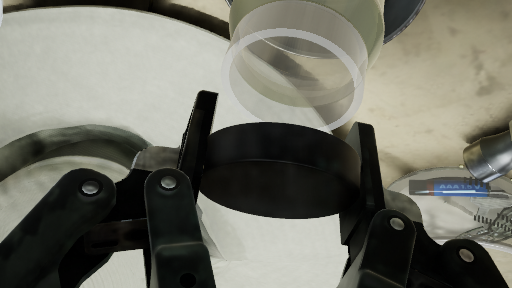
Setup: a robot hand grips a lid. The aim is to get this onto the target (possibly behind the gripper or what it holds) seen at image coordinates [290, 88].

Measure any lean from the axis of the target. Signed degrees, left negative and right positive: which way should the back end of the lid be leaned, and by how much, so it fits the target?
-9°

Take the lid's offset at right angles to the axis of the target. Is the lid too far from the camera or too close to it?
Too far from the camera, by 26 mm.

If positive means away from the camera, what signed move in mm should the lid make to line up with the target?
-26 mm

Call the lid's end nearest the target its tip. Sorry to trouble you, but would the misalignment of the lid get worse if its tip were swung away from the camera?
No
